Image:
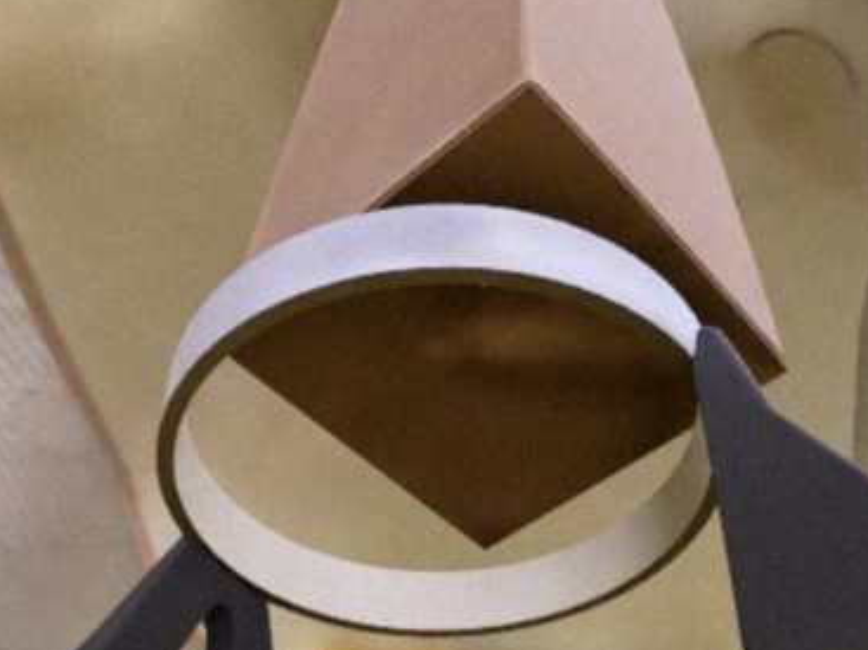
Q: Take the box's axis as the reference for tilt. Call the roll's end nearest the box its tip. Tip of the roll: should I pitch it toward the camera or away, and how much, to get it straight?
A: Away, 6°
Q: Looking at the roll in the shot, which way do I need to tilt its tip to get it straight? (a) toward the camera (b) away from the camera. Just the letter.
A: b
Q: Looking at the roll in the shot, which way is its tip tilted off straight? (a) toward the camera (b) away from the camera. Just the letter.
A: a
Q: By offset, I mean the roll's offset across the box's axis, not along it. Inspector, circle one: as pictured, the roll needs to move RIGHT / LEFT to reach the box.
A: Right
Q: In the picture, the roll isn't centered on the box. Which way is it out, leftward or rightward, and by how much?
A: Leftward, 8.7 mm
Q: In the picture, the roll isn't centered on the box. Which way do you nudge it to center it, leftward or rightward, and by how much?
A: Rightward, 8.7 mm
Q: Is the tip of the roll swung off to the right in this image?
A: No.
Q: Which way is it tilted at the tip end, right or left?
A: left
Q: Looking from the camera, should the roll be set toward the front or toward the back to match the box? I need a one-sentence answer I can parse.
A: It should be set toward the front.
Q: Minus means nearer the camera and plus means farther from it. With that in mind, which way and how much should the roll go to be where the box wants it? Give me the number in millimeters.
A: -6.6 mm
